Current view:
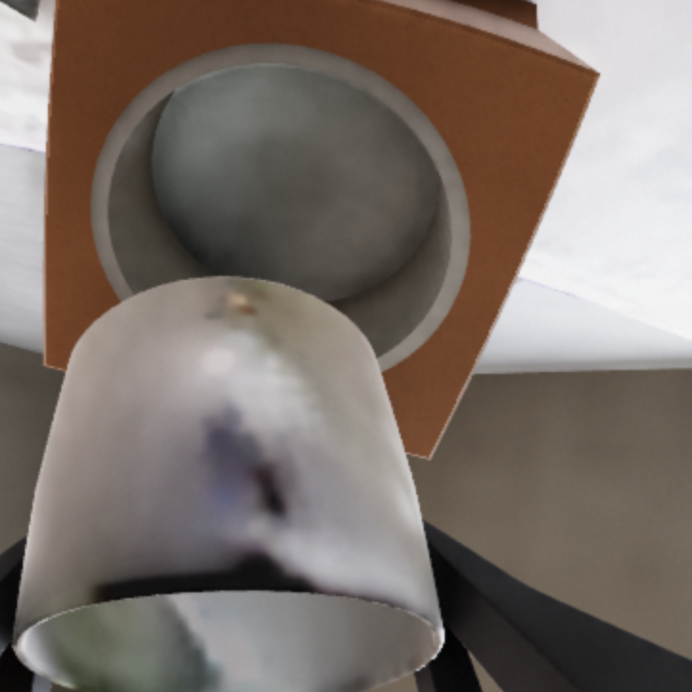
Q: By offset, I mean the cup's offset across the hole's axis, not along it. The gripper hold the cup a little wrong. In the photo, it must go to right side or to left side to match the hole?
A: Right side
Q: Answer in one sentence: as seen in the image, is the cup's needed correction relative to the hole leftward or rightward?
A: Its needed correction is rightward.
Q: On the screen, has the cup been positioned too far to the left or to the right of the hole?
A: It has been positioned too far to the left.
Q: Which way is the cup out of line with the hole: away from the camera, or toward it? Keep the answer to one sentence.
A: It is out of line away from the camera.
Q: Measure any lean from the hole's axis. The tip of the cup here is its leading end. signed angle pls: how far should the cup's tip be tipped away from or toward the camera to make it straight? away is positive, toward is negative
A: +10.5°
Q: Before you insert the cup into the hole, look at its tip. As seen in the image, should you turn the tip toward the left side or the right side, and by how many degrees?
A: The right side, 13.9 degrees
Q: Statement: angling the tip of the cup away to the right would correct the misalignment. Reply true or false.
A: true
